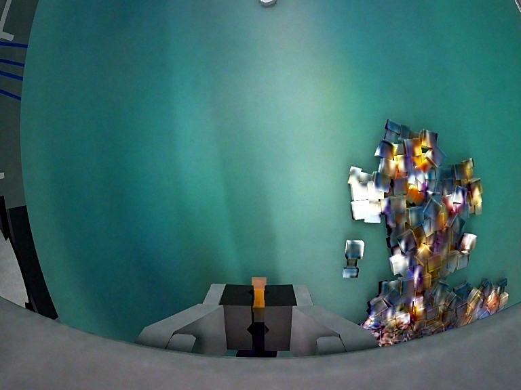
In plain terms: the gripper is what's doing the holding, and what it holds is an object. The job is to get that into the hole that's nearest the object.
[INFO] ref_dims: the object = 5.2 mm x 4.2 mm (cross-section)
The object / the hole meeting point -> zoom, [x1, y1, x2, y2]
[220, 250, 350, 380]
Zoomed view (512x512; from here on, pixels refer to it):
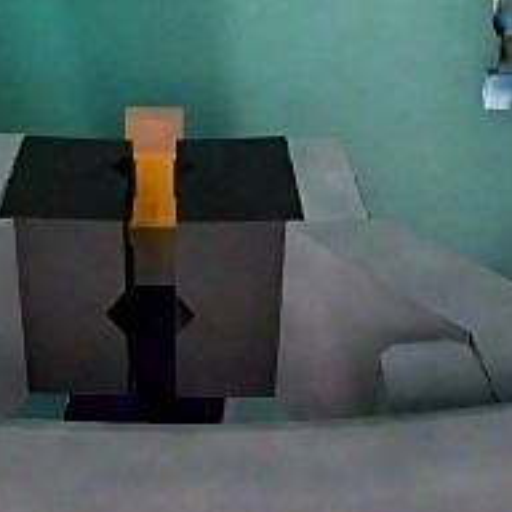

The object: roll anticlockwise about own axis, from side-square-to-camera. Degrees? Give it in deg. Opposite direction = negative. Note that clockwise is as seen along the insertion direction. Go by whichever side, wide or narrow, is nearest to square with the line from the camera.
-2

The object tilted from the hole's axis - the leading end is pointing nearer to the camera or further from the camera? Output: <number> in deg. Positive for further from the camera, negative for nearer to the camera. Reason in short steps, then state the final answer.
Leading end at [155, 271]
10 mm back along its center line: [154, 186]
If it were straight, that would be at [153, 202]
The difference has a component of 18.7 px further from the camera
At about 8.13 px/mm, that's 18.7 / 8.13 = 2.3 mm
Its rear end leans asin(2.3 / 10) = 13° that way, so its leading end points nearer to the camera
Answer: -13

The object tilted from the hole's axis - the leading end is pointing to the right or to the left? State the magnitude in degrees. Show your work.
Leading end at [155, 271]
10 mm back along its center line: [154, 186]
If it were straight, that would be at [153, 202]
The difference has a component of 1.7 px to the right
At about 11.37 px/mm, that's 1.7 / 11.37 = 0.1 mm
Its rear end leans asin(0.1 / 10) = 1° that way, so its leading end points to the left
Answer: Left, 1°

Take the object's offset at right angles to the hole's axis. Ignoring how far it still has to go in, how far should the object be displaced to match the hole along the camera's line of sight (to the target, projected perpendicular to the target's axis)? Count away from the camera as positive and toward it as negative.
-5.9 mm

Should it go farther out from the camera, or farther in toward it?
Farther in toward the camera, 5.9 mm.

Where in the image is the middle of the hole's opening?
[160, 394]

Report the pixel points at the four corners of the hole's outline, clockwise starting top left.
[135, 371], [193, 378], [186, 418], [127, 410]

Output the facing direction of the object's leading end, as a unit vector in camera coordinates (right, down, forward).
[0.01, 0.98, 0.18]

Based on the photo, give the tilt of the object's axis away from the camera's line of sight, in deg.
51°

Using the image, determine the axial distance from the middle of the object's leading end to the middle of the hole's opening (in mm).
13.5 mm

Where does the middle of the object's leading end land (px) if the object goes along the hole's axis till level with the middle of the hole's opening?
[158, 348]
